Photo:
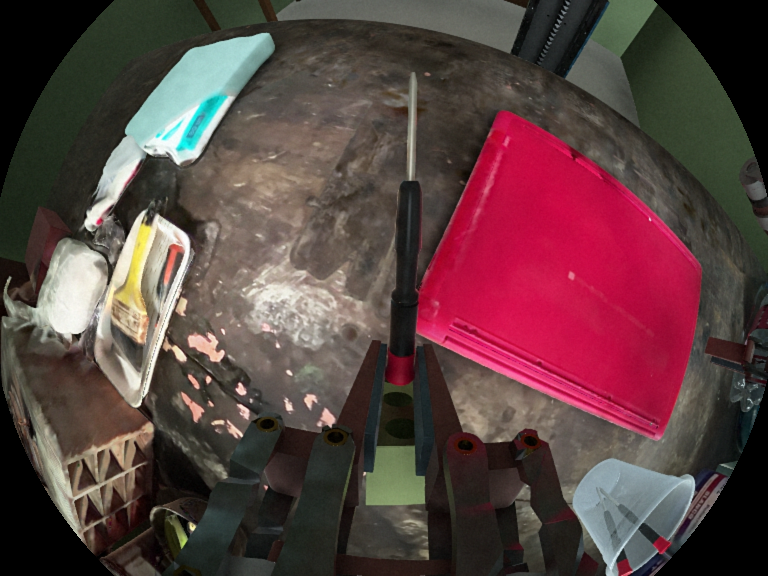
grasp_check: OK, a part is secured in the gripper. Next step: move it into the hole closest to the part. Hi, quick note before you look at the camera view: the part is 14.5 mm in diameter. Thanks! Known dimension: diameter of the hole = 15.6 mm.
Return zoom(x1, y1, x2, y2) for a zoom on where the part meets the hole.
zoom(280, 230, 500, 450)
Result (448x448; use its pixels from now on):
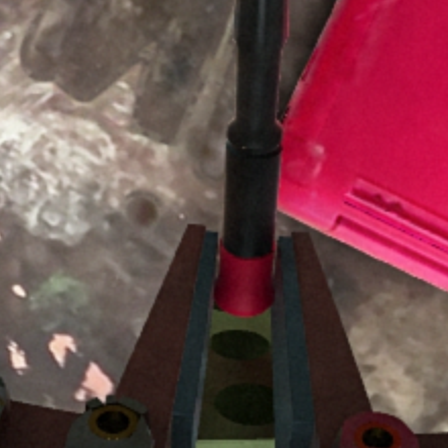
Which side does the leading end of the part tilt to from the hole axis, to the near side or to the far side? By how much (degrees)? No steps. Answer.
18° to the far side
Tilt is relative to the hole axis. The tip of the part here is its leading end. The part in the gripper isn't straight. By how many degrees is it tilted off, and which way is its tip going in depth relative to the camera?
18°, tip away from the camera
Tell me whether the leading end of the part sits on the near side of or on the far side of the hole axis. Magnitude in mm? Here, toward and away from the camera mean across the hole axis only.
7.7 mm to the near side
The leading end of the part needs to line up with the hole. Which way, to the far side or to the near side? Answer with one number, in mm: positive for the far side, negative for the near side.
7.7
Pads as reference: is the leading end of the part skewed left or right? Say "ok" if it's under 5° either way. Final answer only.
ok
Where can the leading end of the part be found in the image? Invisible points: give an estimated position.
[243, 296]
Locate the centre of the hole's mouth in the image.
[239, 344]
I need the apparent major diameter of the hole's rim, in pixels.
62
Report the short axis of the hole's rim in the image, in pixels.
30
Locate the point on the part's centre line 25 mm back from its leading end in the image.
[250, 206]
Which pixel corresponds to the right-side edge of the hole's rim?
[270, 346]
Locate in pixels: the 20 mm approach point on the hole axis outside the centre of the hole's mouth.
[245, 272]
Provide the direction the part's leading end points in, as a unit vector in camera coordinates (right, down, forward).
[-0.02, 0.91, 0.42]
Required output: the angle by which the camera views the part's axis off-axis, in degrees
47
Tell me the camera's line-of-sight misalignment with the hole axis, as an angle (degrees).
60
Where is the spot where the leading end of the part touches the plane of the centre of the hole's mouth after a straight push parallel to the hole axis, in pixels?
[238, 359]
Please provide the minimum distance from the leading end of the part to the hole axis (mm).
7.7
